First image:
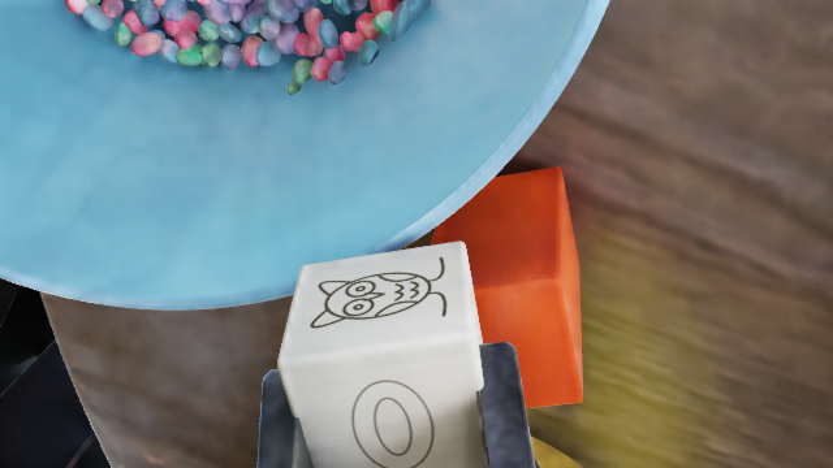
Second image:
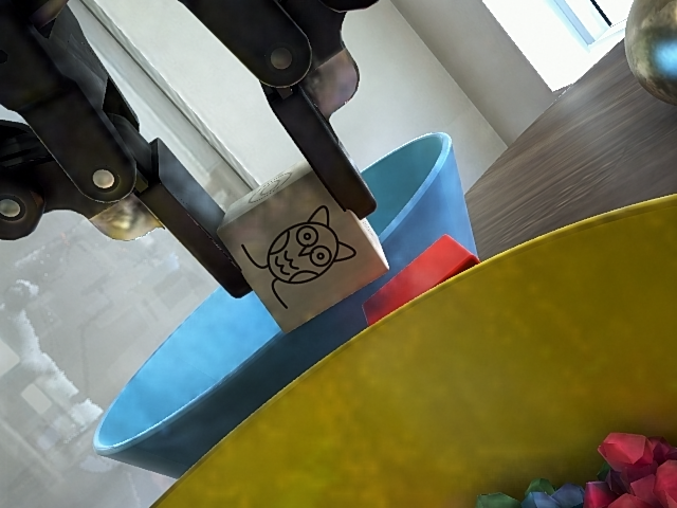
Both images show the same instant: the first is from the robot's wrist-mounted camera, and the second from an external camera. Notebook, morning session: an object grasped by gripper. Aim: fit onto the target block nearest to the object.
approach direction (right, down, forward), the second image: [0.66, 0.73, 0.18]

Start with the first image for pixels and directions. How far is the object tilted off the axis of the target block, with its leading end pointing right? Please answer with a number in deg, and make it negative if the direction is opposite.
-9

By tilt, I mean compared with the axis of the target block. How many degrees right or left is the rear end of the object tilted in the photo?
9° right.
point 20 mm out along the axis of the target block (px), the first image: (490, 415)

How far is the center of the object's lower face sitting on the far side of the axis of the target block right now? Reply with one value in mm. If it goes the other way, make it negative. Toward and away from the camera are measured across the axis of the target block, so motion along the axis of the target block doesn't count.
-7

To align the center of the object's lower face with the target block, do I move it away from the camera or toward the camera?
away
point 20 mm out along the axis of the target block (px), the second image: (355, 218)
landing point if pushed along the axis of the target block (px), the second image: (356, 307)
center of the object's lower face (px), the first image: (397, 320)

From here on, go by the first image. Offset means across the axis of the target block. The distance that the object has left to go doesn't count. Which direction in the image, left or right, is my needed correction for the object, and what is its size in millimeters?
Right, 20 mm
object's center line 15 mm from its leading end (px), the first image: (395, 369)
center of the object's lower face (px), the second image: (335, 283)
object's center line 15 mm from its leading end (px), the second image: (303, 236)

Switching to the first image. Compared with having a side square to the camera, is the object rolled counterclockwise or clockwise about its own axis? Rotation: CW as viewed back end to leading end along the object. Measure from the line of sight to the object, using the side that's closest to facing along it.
counterclockwise
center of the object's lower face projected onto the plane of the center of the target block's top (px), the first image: (404, 298)
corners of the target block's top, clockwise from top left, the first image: (410, 298), (559, 278), (584, 405), (443, 419)

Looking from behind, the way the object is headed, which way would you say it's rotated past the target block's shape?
Clockwise.

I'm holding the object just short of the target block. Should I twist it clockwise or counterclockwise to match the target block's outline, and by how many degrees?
Counterclockwise, 4 degrees.

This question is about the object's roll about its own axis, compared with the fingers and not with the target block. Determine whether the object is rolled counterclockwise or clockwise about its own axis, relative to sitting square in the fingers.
counterclockwise
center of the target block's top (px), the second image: (411, 281)
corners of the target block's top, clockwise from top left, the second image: (359, 305), (445, 231), (473, 253), (371, 340)
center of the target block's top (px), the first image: (498, 352)

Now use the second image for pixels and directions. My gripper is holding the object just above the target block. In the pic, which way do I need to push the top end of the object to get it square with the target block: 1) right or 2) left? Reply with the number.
2
